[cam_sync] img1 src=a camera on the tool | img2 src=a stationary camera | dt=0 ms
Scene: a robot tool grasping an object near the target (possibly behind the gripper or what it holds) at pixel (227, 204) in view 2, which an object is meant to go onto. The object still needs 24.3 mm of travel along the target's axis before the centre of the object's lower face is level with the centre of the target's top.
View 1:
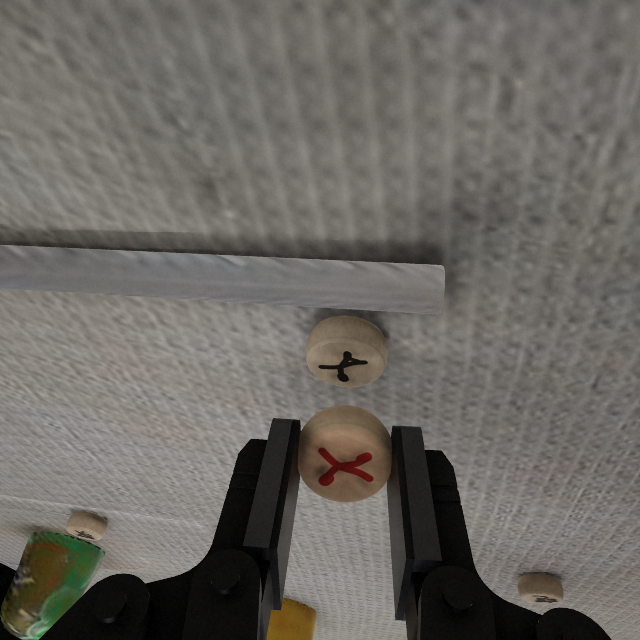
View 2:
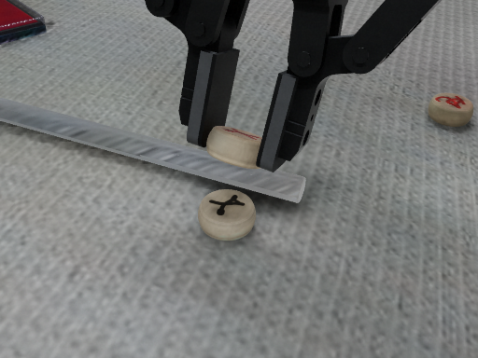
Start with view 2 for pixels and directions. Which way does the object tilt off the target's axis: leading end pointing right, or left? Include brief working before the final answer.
Leading end at [234, 160]
10 mm back along its center line: [241, 136]
If it were straight, that would be at [235, 139]
The difference has a component of 6.1 px right
At about 2.54 px/mm, that's 6.1 / 2.54 = 2.4 mm
Its rear end leans asin(2.4 / 10) = 14° that way, so its leading end points left
Final answer: left

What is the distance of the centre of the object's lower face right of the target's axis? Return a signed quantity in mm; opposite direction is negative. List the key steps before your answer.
Leading end at [234, 160], target at [227, 204]
Gap along the axis ≈ 24.3 mm
Pushed straight on, it lands at [232, 206]
Its miss has a component of 5.7 px right
Scale that way ≈ 2.32 px/mm
Offset = 5.7 / 2.32 = 2.5 mm
Final answer: 2.5

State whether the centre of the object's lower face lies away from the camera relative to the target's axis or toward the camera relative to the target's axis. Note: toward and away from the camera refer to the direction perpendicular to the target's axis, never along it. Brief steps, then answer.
View 2: leading end at [234, 160], target at [227, 204]
View 1: leading end at [345, 440], target at [344, 366]
Let g be the gap along the axis, d the offset away from view 2's camera, and s the offset to the right in view 2
s ≈ 2.4 mm
In view 2 it looks 17.8 mm out along the axis: 0.77 g + 0.64 d = 17.8
In view 1 it looks 19.6 mm out along the axis: 0.81 g - 0.52 d - 0.27 s = 19.6
Solving: g = 24.2 mm, d = -1.3 mm
Final answer: toward

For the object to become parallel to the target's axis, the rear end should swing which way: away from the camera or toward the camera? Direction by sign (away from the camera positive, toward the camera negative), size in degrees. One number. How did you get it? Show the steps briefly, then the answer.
If it were straight, the object would be seen about 55° from end-on
It's seen about 79° from end-on
Its rear end leans 79 - 55 = 24° away from the camera, so its leading end points toward the camera
Final answer: -24

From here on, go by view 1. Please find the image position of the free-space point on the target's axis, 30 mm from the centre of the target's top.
[332, 458]

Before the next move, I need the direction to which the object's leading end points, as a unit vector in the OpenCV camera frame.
[0.07, -0.36, 0.93]

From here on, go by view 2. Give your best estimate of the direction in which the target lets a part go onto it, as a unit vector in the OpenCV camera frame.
[-0.03, 0.80, 0.60]

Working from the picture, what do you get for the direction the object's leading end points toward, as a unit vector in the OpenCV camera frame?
[-0.27, 0.94, 0.22]

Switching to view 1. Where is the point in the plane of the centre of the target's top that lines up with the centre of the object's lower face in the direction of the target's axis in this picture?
[353, 368]

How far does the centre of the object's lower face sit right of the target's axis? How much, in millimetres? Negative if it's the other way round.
2.8

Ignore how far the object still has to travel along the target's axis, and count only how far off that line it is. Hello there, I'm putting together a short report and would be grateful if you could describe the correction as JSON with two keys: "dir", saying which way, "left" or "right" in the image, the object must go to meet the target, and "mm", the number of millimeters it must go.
{"dir": "left", "mm": 2.8}

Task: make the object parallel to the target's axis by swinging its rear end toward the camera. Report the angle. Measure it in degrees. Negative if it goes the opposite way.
-27

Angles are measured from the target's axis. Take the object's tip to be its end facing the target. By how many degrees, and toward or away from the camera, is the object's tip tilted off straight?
27 degrees, away from the camera.
